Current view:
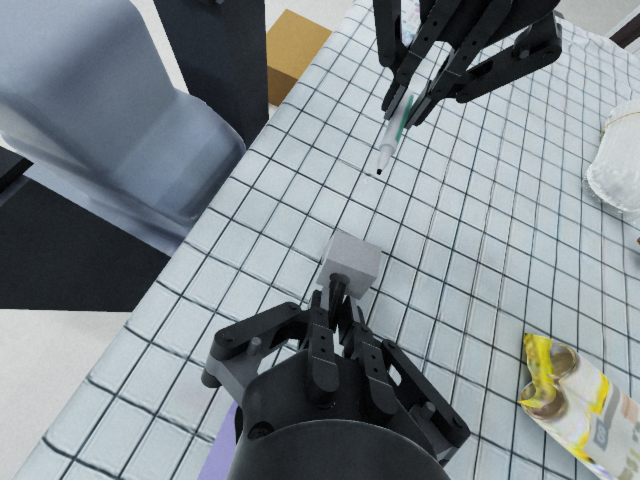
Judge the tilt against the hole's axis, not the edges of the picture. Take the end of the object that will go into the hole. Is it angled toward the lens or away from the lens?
Toward the lens
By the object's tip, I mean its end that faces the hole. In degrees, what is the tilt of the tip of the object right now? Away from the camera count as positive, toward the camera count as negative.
-6.0°
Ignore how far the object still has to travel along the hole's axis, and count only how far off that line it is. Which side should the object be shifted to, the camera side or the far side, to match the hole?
The camera side, 6 mm.
